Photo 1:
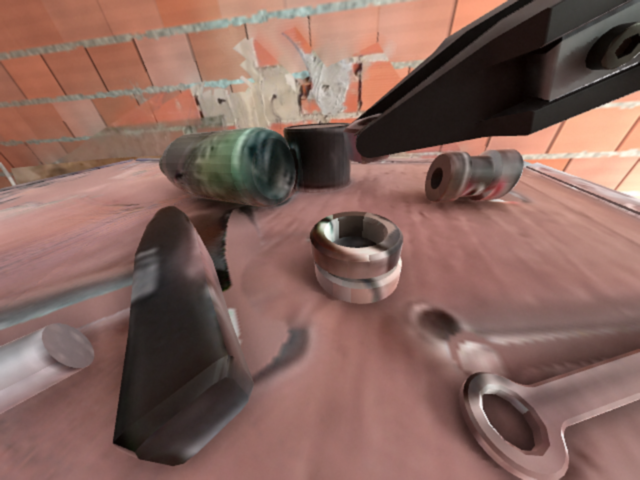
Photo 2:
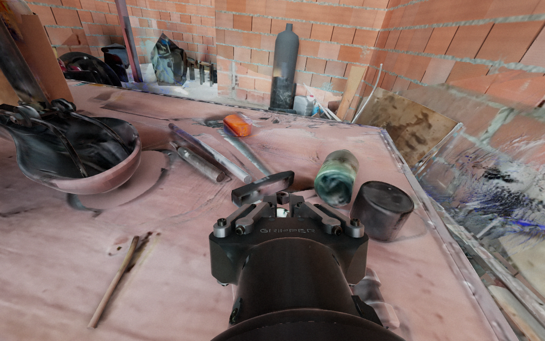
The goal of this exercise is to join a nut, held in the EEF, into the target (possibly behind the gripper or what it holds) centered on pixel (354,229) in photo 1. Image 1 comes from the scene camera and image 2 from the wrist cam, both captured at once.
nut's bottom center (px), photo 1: (372, 154)
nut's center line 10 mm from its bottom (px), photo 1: (368, 121)
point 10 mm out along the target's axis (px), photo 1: (355, 207)
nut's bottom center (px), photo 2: (282, 201)
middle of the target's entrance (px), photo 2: (279, 216)
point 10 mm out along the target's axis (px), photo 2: (280, 211)
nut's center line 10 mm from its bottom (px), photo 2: (282, 194)
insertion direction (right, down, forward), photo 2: [-0.11, 0.83, 0.55]
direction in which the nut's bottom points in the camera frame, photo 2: [0.01, 0.93, 0.36]
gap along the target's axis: 29 mm
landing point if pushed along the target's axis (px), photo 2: (278, 219)
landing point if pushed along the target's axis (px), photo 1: (366, 230)
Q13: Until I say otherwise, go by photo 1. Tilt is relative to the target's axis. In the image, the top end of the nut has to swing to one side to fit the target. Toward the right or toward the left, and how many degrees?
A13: Toward the right, 11.0°
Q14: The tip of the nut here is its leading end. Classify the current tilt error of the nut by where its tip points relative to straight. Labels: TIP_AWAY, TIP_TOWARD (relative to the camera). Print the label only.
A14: TIP_AWAY
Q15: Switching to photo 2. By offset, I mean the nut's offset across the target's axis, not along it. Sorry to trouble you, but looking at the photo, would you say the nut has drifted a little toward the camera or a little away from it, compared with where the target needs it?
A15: toward
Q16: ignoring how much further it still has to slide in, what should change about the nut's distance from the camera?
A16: make it farther
